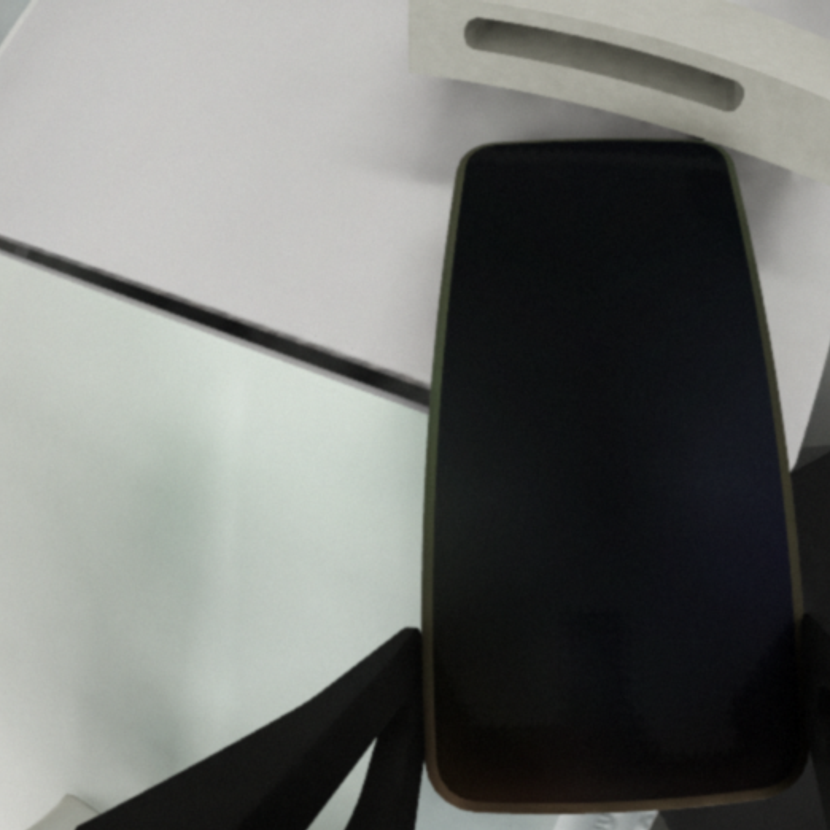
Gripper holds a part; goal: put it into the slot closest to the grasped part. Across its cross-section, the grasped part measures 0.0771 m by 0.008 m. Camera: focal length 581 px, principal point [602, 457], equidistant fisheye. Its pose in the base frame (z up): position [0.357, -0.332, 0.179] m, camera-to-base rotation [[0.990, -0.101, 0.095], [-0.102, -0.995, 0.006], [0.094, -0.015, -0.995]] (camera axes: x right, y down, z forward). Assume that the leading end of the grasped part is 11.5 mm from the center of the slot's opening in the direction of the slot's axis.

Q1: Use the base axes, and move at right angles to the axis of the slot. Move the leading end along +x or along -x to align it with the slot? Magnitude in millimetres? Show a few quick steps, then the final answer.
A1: Move right ≈ -7.0 mm, along [0.92, -0.38, -0.13]
Move farther from the camera ≈ -21.3 mm, along [-0.26, -0.32, -0.91]
x: -7.0 × 0.92 + -21.3 × -0.26 = -0.9 mm
Answer: -x, 0.9 mm
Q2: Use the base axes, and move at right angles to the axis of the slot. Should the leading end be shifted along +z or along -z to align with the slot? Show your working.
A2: Move right ≈ -7.0 mm, along [0.92, -0.38, -0.13]
Move farther from the camera ≈ -21.3 mm, along [-0.26, -0.32, -0.91]
z: -7.0 × -0.13 + -21.3 × -0.91 = 20.3 mm
Answer: +z
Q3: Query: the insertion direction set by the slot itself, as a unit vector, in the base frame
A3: [0.31, 0.87, -0.39]
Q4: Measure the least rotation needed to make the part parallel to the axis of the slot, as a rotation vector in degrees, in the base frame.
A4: [-8, -3, -13]
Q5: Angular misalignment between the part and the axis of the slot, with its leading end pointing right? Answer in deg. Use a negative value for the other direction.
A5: -14
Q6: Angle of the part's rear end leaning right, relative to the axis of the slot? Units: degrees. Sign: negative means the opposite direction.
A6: 14
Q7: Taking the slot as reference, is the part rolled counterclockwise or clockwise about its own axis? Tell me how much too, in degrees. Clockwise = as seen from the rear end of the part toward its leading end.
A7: Counterclockwise, 10°
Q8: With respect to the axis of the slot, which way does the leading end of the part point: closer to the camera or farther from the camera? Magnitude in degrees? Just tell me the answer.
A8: Closer, 4°
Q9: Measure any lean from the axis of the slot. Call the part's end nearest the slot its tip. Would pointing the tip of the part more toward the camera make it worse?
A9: Yes
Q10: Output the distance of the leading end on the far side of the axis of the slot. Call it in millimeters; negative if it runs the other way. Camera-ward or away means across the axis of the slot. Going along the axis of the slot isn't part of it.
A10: 21.3
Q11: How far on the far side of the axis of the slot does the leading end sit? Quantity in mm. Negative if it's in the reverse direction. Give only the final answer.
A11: 21.3
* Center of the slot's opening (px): [603, 58]
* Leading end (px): [595, 143]
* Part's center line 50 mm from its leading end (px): [601, 284]
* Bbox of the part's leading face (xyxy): [475, 137, 714, 157]
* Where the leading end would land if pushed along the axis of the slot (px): [602, 123]
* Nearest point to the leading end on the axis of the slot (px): [594, 76]
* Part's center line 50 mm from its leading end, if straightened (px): [553, 262]
